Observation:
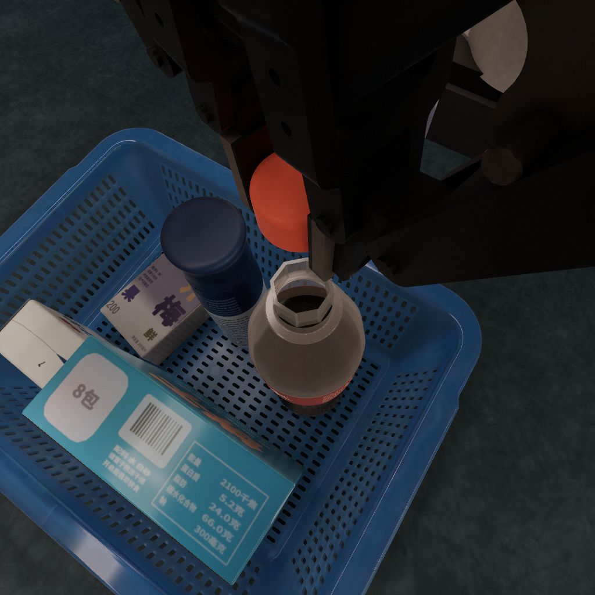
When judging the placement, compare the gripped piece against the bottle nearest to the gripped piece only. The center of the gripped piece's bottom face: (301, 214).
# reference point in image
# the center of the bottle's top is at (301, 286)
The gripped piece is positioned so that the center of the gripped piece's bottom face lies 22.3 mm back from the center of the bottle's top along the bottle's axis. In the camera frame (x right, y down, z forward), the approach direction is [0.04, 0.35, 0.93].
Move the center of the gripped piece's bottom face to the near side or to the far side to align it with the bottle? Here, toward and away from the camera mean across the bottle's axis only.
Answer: near side
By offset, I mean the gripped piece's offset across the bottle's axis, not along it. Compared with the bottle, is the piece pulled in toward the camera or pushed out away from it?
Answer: Pushed out
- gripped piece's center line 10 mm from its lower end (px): (299, 196)
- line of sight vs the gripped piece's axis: 33 deg
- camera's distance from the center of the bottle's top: 14.9 cm
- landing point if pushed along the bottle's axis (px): (303, 246)
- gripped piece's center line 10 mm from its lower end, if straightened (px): (299, 196)
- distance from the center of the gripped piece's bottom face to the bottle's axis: 16.5 mm
